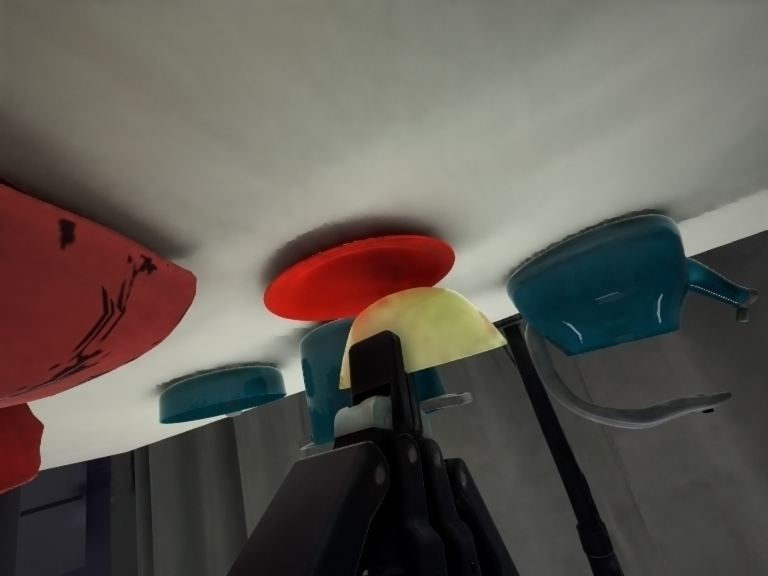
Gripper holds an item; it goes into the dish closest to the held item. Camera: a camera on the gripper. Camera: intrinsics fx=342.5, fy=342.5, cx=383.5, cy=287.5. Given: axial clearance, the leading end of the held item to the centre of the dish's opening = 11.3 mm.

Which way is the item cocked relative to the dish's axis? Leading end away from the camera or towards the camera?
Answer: towards
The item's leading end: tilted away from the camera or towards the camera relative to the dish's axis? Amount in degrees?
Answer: 6 deg towards
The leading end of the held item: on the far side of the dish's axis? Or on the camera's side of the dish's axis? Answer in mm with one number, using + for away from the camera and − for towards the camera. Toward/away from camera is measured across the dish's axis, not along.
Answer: -1
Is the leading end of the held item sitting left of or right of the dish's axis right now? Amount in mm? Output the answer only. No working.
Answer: 19 mm right
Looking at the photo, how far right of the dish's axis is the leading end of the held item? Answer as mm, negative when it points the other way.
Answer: 19
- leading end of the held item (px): (401, 296)
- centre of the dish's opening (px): (361, 287)
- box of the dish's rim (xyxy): [276, 245, 440, 317]
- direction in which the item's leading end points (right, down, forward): [-0.26, -0.94, 0.22]
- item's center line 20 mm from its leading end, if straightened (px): (413, 333)
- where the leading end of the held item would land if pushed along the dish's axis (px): (395, 276)
